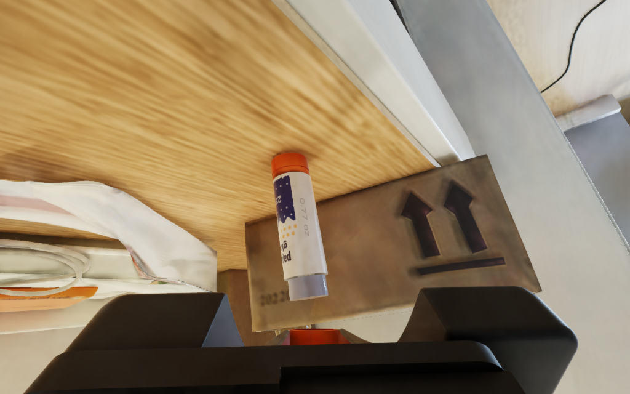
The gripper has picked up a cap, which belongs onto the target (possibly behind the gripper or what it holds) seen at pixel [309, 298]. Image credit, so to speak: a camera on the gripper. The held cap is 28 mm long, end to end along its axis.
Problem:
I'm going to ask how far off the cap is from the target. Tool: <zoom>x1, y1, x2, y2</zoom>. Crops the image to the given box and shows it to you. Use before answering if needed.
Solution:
<zoom>270, 280, 370, 380</zoom>
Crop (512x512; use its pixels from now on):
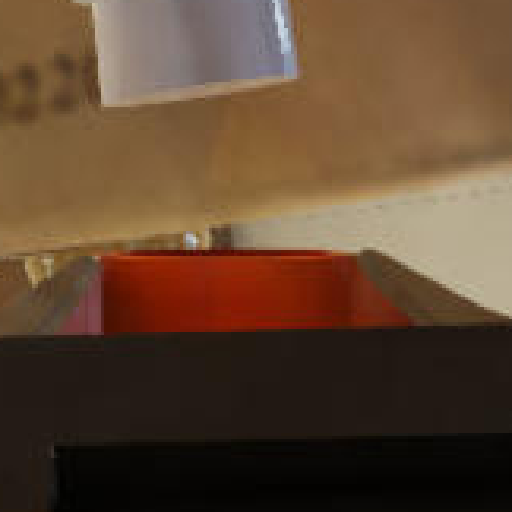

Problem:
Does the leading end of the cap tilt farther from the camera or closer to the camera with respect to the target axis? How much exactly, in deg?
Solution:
0°

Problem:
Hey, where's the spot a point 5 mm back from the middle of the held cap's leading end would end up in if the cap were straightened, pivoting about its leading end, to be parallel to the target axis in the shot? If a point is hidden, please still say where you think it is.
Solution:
[232, 306]

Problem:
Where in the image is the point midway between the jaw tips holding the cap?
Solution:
[213, 290]

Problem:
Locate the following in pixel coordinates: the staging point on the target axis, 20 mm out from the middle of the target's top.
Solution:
[227, 290]

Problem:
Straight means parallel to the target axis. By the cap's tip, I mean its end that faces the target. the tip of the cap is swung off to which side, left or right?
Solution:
right

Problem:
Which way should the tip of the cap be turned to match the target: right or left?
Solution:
Left

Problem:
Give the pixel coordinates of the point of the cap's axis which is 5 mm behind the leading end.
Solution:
[225, 306]

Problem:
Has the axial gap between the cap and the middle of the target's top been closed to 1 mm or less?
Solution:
no

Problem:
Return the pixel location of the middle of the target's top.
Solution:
[201, 91]

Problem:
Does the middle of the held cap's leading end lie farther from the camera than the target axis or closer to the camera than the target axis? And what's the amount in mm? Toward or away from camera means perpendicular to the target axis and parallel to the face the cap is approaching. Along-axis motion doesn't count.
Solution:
Can't tell exactly from this view: somewhere between 19 mm closer and 5 mm farther. A closer look or another angle would help.

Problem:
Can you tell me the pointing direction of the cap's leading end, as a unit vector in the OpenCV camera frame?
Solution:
[0.00, -0.92, 0.38]

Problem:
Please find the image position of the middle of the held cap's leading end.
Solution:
[225, 252]
